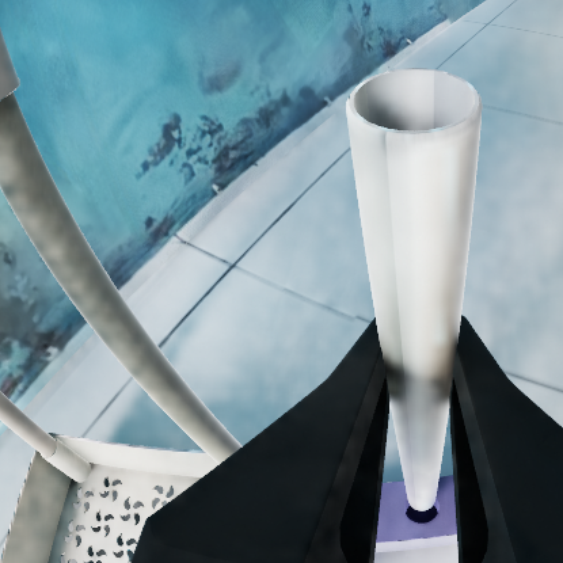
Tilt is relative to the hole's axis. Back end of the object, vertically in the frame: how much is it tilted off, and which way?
4°, down
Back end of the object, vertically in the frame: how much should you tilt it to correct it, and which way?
4°, up
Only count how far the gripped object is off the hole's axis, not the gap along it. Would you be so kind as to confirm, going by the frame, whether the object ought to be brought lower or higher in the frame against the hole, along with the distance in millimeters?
Lower, 5 mm
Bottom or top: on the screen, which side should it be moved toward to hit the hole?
bottom
